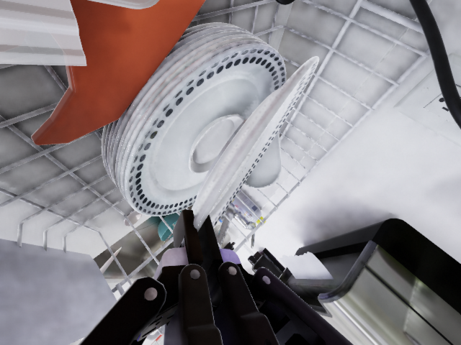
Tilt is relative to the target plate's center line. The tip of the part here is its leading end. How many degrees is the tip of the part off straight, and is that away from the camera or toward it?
10°, toward the camera
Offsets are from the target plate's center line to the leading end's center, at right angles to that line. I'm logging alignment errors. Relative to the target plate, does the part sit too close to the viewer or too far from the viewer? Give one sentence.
It sits too close to the viewer.
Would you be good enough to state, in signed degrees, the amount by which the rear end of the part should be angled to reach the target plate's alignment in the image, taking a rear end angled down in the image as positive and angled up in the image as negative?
+9°
